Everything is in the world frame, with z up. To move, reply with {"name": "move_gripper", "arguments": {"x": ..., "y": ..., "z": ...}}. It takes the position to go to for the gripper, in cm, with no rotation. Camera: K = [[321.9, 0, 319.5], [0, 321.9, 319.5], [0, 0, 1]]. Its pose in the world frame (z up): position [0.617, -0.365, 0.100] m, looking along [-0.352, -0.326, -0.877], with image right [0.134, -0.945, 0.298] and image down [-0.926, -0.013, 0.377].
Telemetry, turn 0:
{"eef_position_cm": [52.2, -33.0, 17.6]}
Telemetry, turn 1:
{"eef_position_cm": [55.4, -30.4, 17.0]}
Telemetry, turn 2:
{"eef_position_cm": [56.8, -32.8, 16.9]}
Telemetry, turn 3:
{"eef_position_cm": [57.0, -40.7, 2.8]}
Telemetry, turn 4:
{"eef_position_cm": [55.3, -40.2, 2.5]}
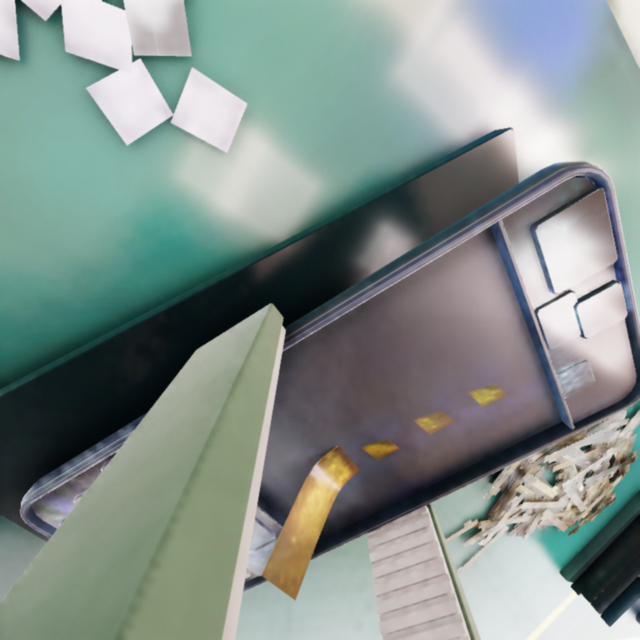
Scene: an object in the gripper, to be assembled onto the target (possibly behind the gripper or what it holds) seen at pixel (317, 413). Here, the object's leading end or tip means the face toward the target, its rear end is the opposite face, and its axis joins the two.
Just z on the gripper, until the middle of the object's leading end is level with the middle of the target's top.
{"name": "move_gripper", "arguments": {"x": 55.3, "y": -40.2, "z": 0.3}}

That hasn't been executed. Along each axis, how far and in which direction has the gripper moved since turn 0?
[3.1, -7.2, -15.1]
